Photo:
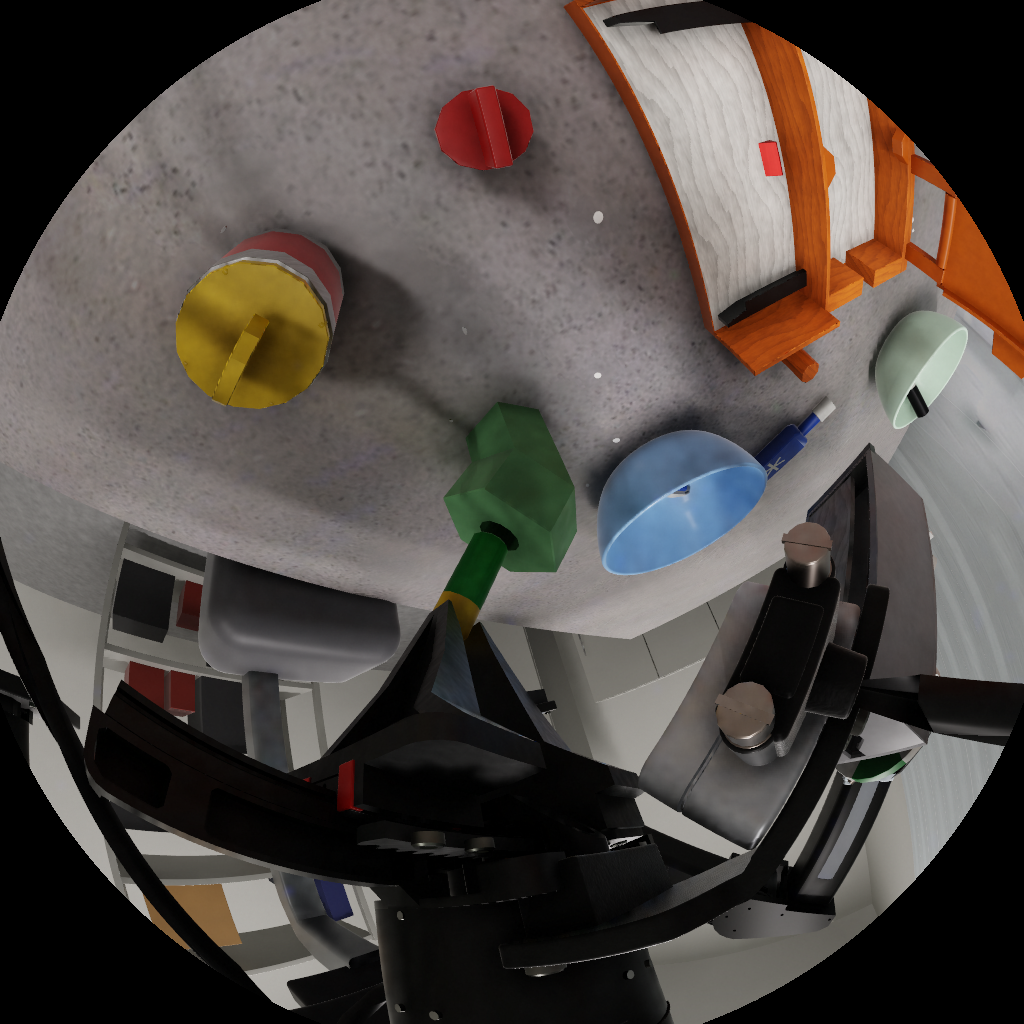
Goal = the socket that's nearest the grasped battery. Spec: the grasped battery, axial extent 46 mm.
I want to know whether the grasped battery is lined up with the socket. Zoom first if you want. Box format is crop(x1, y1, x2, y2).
crop(410, 470, 580, 640)
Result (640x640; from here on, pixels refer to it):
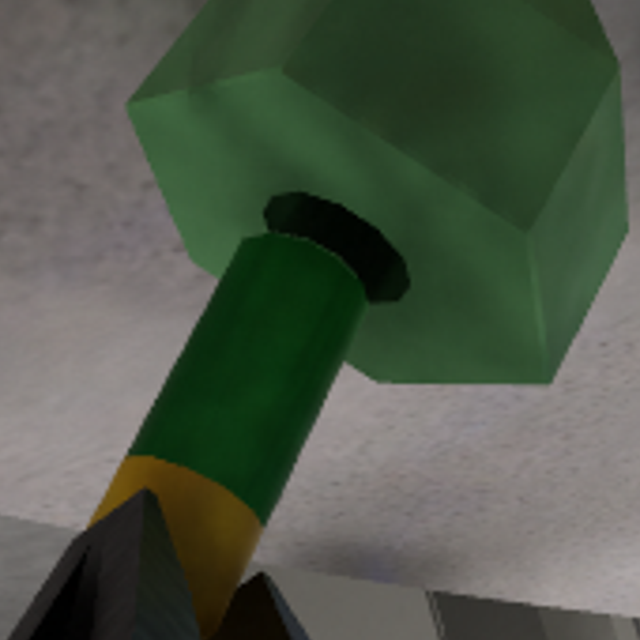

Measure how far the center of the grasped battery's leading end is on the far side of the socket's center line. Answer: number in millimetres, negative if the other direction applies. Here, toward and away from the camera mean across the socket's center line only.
-0.1

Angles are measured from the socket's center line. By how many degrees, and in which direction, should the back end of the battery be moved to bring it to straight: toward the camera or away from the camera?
3.9°, away from the camera

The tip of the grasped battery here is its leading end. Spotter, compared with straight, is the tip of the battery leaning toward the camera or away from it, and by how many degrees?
Away from the camera, 3.9°

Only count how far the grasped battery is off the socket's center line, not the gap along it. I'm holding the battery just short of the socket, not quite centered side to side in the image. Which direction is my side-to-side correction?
Rightward.

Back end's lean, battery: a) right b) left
a

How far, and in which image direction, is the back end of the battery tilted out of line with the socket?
5.3° to the right

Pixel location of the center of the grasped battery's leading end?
[304, 273]

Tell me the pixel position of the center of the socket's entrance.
[335, 249]

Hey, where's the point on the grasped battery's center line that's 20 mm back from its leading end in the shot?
[232, 415]

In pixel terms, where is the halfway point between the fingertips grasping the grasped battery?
[162, 568]

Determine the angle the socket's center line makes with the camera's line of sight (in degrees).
62.3

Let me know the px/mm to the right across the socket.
8.6

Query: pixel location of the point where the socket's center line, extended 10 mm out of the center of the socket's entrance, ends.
[293, 314]

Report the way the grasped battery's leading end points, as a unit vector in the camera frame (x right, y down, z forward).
[0.36, -0.73, 0.58]

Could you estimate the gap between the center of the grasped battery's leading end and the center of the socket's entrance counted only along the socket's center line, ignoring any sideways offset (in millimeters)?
4.9

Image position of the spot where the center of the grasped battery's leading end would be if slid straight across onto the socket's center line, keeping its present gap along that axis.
[315, 280]

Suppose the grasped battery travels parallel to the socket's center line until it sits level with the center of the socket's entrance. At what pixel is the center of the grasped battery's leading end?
[325, 242]

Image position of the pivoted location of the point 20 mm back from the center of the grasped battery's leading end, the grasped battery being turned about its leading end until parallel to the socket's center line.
[215, 410]
